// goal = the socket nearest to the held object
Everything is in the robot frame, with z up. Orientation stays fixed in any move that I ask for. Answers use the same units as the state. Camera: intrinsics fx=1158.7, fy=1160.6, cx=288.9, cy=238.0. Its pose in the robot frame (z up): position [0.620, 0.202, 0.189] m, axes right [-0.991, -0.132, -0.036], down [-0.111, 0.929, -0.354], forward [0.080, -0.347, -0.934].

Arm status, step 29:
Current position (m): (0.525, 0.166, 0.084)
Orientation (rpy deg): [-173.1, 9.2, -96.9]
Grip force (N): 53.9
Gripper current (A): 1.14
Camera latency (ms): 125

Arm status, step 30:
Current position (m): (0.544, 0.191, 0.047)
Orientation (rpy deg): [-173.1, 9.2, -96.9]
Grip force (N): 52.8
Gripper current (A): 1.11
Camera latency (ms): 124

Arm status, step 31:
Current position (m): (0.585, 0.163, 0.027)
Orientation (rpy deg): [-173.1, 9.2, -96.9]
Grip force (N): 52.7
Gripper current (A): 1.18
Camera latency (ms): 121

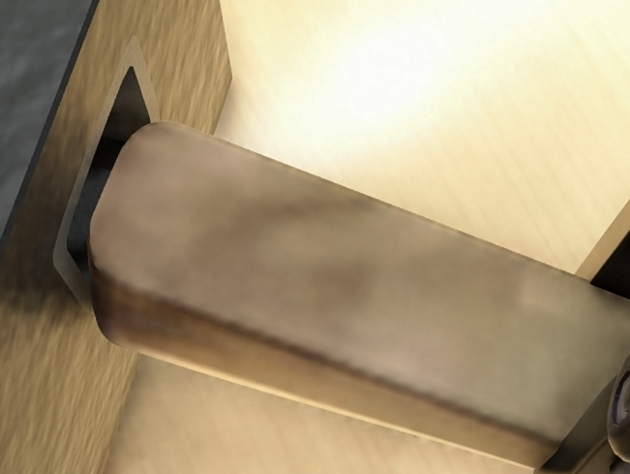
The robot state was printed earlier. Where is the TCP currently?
(0.585, 0.163, 0.027)
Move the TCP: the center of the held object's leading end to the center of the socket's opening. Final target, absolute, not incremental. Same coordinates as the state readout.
(0.585, 0.156, 0.025)
